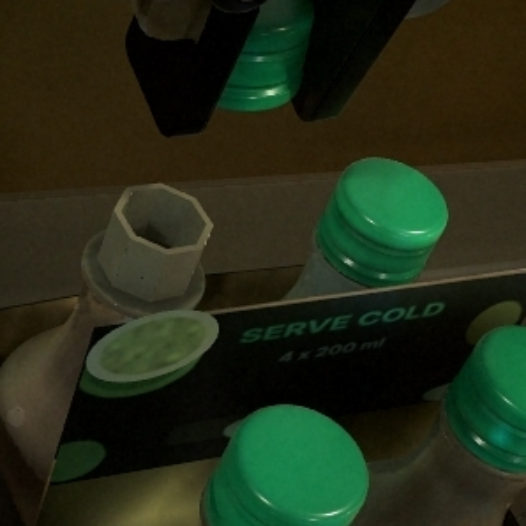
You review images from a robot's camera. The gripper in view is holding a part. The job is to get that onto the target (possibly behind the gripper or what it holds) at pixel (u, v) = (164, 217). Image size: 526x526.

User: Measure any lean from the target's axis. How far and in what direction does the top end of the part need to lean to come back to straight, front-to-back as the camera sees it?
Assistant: 4° toward the camera
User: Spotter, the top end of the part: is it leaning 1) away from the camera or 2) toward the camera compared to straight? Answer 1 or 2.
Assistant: 1
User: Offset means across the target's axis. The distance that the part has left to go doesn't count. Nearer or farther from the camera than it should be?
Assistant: farther
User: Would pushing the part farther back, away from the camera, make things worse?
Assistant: Yes
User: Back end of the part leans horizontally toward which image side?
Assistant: Left
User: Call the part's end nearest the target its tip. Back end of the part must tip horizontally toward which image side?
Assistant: Right
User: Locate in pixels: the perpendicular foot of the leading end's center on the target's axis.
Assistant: [216, 80]
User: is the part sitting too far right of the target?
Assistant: yes
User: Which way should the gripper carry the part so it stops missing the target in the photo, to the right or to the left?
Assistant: It should carry it to the left.
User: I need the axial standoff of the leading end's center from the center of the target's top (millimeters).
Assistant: 35.4
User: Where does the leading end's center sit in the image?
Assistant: [231, 75]
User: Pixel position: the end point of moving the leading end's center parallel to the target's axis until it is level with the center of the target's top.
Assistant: [179, 211]
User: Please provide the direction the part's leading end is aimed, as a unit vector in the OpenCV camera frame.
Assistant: [-0.18, 0.79, 0.58]
